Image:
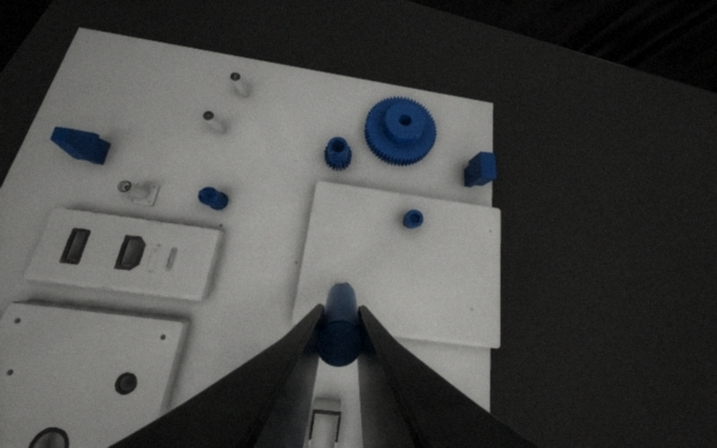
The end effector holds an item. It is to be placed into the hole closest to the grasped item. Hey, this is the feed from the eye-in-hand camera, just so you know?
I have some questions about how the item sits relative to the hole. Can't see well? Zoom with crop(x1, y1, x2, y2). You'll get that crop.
crop(250, 230, 370, 350)
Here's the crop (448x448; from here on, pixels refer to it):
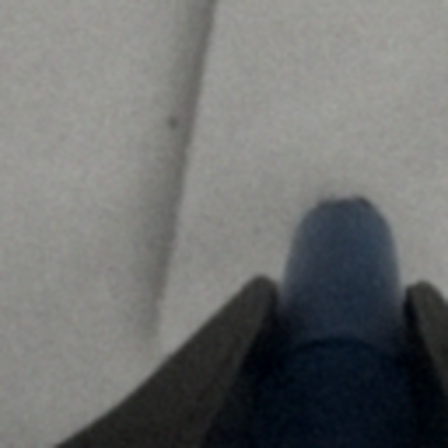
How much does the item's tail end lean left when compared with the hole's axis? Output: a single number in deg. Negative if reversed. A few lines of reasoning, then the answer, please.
Leading end at (343,249)
30 mm back along its center line: (339,333)
If it were straight, that would be at (343,286)
The difference has a component of 4.0 px left
At about 8.55 px/mm, that's 4.0 / 8.55 = 0.5 mm
Its tail end leans asin(0.5 / 30) = 1° that way, so its leading end points right
Answer: 1
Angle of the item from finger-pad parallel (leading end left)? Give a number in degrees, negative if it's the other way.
0
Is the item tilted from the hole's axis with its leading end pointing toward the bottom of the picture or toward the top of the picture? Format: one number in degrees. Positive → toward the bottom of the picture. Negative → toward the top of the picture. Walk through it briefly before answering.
Leading end at (343,249)
30 mm back along its center line: (339,333)
If it were straight, that would be at (343,286)
The difference has a component of 47.7 px toward the bottom of the picture
At about 8.98 px/mm, that's 47.7 / 8.98 = 5.3 mm
Its tail end leans asin(5.3 / 30) = 10° that way, so its leading end points toward the top of the picture
Answer: -10
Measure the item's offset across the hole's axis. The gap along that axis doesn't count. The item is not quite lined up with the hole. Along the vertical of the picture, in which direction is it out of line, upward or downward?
Upward
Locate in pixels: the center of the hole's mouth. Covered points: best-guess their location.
(343,239)
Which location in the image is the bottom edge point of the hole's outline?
(342,286)
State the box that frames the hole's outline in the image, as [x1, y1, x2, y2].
[298, 193, 387, 285]
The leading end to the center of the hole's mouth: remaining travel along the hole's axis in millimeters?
Can't tell exactly when looking along the axis: about 24 to 41 mm. A side view would help.
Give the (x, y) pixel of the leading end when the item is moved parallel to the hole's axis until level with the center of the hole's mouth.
(342,227)
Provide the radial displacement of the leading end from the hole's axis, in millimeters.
2.1
